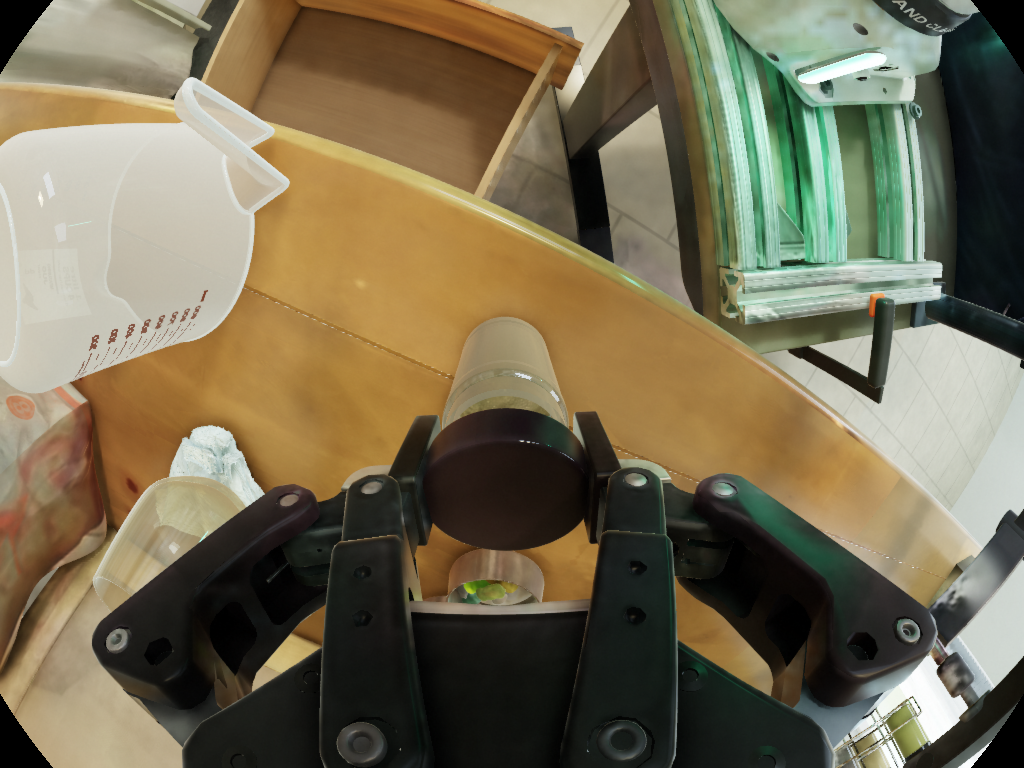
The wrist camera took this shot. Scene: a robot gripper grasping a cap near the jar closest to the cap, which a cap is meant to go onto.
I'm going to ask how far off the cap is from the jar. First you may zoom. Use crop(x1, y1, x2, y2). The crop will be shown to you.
crop(380, 320, 650, 590)
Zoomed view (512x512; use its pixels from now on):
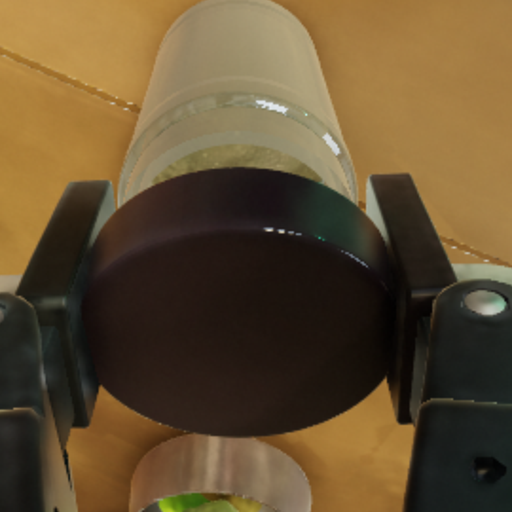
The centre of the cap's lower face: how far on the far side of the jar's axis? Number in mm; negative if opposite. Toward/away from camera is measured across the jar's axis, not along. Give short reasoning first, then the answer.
Leading end at [239, 287], jar at [238, 242]
Gap along the axis ≈ 12.5 mm
Pushed straight on, it lands at [239, 242]
Its miss has a component of 0.1 px nearer to the camera
Scale that way ≈ 5.4 px/mm
Offset = 0.1 / 5.4 = 0.0 mm
=> 0.0
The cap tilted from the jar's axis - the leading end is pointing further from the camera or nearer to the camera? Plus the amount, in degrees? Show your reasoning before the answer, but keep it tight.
If it were straight, the cap would be seen about 34° from end-on
It's seen about 46° from end-on
Its rear end leans 46 - 34 = 12° further from the camera, so its leading end points nearer to the camera
=> Nearer, 12 deg
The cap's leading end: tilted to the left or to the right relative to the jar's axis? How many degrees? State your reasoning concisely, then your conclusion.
Leading end at [239, 287]
10 mm back along its center line: [239, 339]
If it were straight, that would be at [240, 329]
The difference has a component of 1.0 px to the left
At about 7.45 px/mm, that's 1.0 / 7.45 = 0.1 mm
Its rear end leans asin(0.1 / 10) = 1° that way, so its leading end points to the right
=> Right, 1 deg
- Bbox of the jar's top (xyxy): [118, 133, 356, 336]
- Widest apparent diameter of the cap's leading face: 304 px
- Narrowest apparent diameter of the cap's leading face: 213 px
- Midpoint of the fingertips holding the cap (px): [241, 227]
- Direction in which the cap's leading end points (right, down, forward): [-0.01, -0.55, 0.83]
